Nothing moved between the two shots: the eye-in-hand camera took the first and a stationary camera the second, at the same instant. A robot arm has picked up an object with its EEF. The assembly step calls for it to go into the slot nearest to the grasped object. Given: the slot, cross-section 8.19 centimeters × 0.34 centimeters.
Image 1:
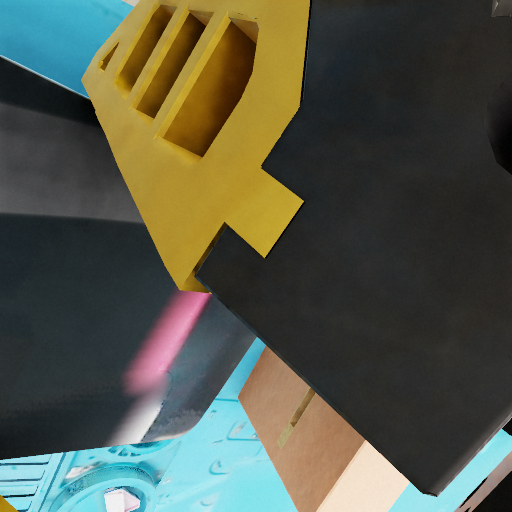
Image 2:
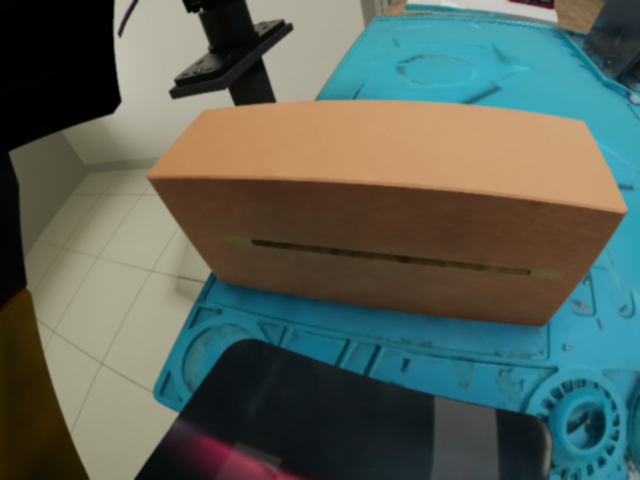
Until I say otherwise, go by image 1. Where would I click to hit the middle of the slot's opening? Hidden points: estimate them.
(349, 331)
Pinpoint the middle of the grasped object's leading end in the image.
(256, 334)
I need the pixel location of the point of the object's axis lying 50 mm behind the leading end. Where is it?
(105, 318)
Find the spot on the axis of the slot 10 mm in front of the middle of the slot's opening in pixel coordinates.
(327, 327)
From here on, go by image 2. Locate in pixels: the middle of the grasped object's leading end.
(388, 382)
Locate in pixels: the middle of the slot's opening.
(384, 257)
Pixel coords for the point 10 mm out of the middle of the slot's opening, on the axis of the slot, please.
(378, 288)
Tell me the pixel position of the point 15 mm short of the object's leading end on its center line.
(366, 442)
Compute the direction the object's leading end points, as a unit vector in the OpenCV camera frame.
[0.40, -0.61, 0.69]
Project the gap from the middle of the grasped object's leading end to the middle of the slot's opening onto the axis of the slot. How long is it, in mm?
33 mm
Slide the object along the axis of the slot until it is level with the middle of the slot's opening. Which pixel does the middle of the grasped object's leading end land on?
(410, 262)
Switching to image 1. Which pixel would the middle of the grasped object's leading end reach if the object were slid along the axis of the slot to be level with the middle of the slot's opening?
(337, 346)
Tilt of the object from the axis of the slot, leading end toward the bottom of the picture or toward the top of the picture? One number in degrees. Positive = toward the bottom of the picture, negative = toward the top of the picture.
-1
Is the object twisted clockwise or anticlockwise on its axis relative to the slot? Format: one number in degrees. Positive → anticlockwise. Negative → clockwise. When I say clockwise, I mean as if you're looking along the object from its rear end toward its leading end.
-1
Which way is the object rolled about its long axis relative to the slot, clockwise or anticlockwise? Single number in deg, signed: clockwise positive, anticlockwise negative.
1
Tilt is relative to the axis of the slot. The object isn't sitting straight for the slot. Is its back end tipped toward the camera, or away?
Toward
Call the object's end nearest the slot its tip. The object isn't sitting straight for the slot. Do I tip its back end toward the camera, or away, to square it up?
Away
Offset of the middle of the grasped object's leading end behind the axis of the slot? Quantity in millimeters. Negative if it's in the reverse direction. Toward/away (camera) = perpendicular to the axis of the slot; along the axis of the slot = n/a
4
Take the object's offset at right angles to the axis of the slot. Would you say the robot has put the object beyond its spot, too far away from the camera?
Yes
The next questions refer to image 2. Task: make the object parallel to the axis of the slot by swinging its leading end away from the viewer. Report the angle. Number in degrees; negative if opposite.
-12
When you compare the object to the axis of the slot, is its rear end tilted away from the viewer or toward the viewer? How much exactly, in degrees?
Toward, 12°
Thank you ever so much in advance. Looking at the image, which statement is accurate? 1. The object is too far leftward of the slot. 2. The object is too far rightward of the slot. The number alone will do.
2
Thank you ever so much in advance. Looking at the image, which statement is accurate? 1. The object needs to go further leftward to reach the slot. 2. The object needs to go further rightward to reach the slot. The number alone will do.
1
